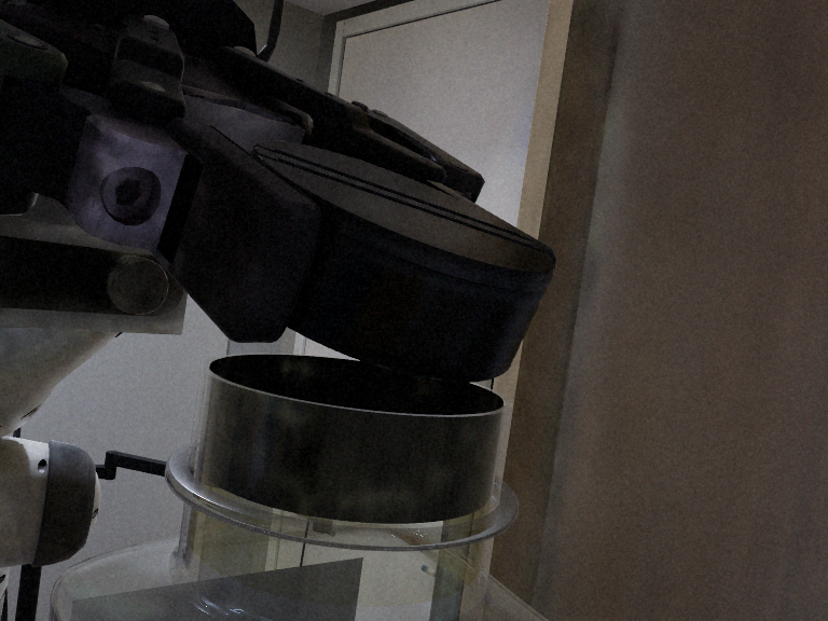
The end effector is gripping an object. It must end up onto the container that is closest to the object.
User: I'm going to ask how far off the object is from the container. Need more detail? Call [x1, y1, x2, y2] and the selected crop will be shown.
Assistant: [130, 40, 630, 540]
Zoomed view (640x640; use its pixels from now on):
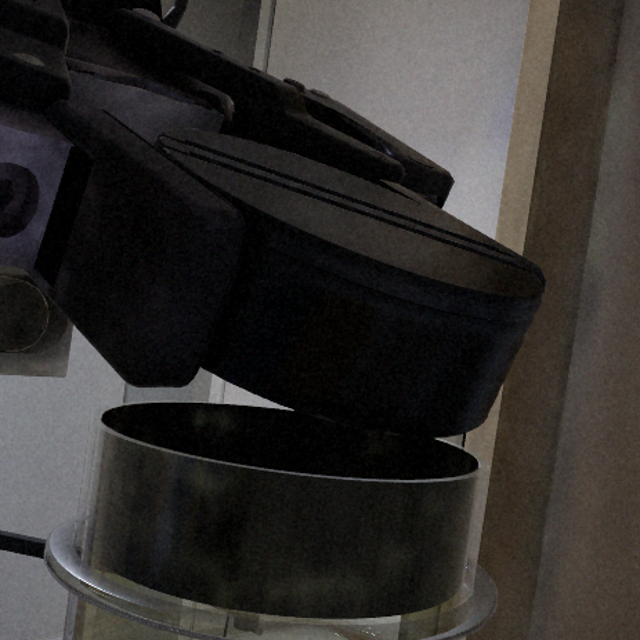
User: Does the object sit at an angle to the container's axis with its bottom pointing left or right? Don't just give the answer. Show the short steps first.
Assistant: Bottom at (305, 335)
20 mm back along its center line: (357, 205)
If it were straight, that would be at (324, 195)
The difference has a component of 33.3 px right
At about 7.26 px/mm, that's 33.3 / 7.26 = 4.6 mm
Its back end leans asin(4.6 / 20) = 13° that way, so its bottom points left
So: left
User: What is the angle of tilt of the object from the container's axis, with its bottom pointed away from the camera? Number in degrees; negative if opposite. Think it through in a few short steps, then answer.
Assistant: If it were straight, the object would be seen about 87° from end-on
It's seen about 72° from end-on
Its back end leans 87 - 72 = 15° closer to the camera, so its bottom points farther from the camera
So: 15
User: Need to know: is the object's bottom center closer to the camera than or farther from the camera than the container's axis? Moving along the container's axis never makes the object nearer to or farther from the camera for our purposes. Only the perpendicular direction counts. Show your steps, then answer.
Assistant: Bottom at (305, 335), container at (293, 434)
Gap along the axis ≈ 12.4 mm
Pushed straight on, it lands at (293, 421)
Its miss has a component of 13.4 px farther from the camera
Scale that way ≈ 1.1 px/mm
Offset = 13.4 / 1.1 = 12.2 mm
So: farther
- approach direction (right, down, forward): [-0.14, 0.99, 0.05]
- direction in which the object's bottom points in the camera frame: [-0.37, 0.88, 0.30]
